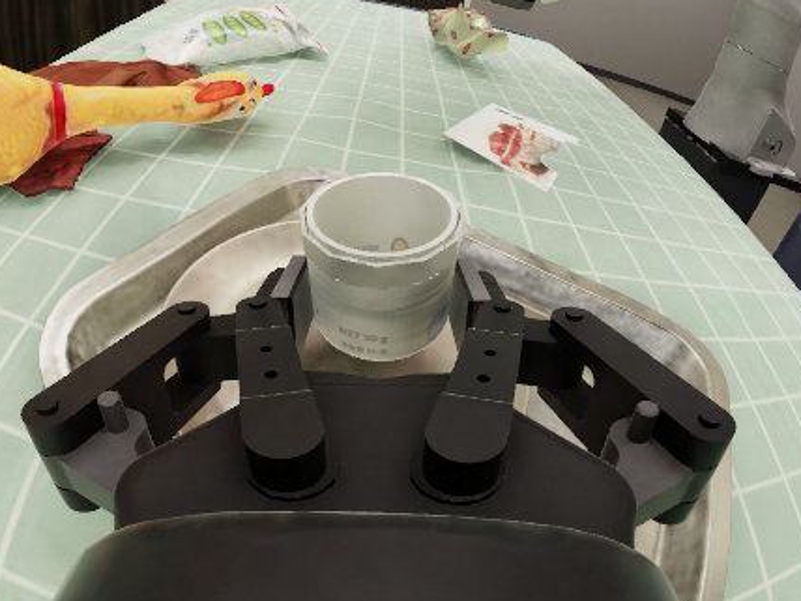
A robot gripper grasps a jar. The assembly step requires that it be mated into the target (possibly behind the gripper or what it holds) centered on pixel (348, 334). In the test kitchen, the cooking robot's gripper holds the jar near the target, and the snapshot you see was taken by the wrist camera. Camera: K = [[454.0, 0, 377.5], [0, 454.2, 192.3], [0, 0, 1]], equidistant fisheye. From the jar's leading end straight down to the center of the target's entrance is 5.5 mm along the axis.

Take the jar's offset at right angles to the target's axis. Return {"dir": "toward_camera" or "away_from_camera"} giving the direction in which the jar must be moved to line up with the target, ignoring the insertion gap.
{"dir": "toward_camera"}
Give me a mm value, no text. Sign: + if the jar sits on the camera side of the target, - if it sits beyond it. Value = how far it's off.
-8
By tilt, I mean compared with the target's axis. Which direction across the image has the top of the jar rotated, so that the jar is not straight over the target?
Left
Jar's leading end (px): [381, 314]
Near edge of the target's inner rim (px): [299, 511]
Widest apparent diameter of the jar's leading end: 124 px
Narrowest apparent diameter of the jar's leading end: 89 px
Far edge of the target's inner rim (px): [377, 227]
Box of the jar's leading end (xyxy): [318, 274, 443, 363]
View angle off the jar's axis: 43°
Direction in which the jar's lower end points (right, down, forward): [0.00, 0.86, 0.52]
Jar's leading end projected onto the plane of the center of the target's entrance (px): [378, 324]
